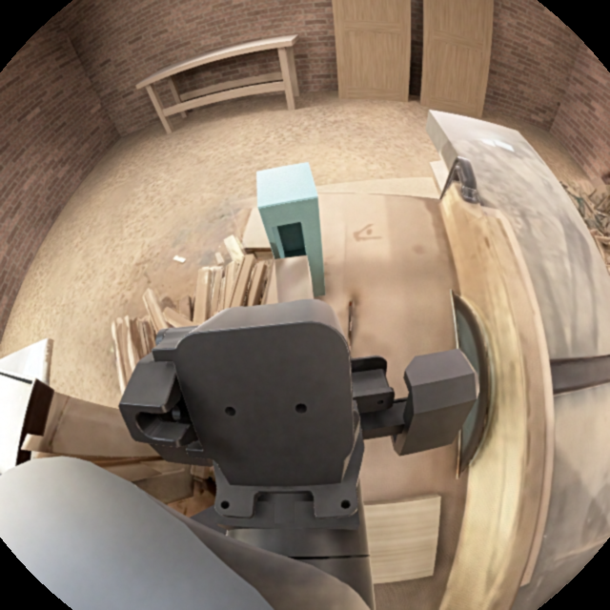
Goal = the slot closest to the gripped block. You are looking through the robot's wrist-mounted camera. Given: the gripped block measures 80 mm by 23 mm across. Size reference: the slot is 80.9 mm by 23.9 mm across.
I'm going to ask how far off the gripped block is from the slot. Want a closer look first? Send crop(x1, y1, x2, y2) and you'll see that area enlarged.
crop(230, 170, 370, 310)
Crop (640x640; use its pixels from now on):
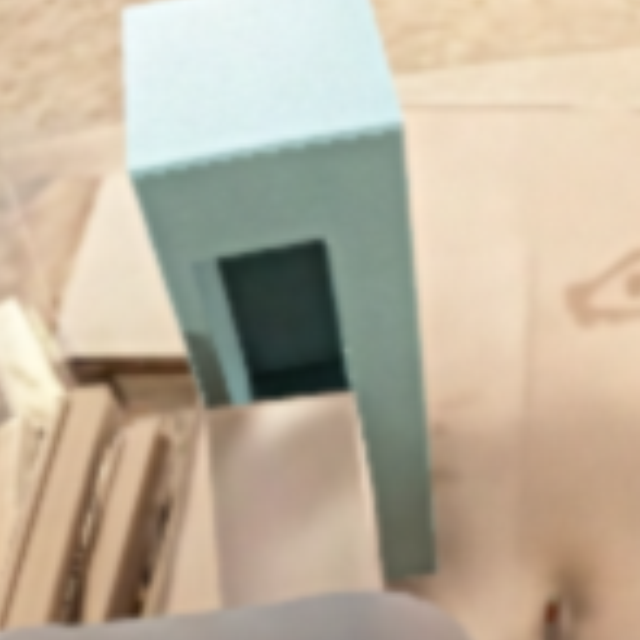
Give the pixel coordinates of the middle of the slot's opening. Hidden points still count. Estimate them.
(290, 389)
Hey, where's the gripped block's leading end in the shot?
(303, 463)
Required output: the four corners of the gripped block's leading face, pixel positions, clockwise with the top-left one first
(204, 409), (353, 391), (373, 502), (268, 514)
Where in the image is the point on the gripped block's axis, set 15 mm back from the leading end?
(311, 542)
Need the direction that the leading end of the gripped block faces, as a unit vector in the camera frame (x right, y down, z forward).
[-0.10, -0.99, 0.12]
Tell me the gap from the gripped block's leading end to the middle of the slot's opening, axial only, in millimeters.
21.7
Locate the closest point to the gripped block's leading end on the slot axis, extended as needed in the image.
(303, 479)
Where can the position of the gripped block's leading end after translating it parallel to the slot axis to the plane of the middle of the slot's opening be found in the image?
(290, 373)
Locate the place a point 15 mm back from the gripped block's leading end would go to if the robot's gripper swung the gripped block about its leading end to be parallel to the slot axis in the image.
(313, 532)
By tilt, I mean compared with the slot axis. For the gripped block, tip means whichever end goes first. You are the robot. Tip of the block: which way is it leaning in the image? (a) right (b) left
a
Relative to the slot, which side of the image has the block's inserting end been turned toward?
Right
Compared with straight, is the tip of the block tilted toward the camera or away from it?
The tip is tilted 20° toward the camera.
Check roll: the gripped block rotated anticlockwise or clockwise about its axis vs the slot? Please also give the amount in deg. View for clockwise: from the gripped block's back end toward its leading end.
0°
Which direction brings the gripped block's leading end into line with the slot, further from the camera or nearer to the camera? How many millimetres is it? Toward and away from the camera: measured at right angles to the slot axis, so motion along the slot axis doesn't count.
5.2 mm further
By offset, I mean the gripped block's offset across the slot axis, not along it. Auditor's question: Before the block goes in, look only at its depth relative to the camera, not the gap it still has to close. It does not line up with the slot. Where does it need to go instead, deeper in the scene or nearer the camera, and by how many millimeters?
Deeper in the scene, 5.2 mm
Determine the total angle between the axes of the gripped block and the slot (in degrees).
20
